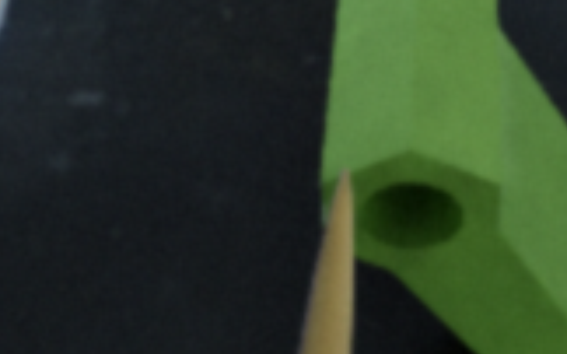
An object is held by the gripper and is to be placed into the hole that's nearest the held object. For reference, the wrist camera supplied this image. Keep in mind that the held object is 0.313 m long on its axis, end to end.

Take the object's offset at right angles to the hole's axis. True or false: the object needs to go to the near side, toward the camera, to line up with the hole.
False
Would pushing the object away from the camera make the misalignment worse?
No
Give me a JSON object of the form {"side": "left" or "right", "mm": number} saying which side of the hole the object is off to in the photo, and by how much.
{"side": "left", "mm": 6.2}
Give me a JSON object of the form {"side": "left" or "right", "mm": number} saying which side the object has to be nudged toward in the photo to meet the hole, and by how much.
{"side": "right", "mm": 6.2}
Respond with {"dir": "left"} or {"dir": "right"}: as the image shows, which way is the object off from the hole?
{"dir": "left"}
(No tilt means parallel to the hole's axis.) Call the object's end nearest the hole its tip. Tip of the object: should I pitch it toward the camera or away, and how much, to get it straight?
Toward, 6.1°
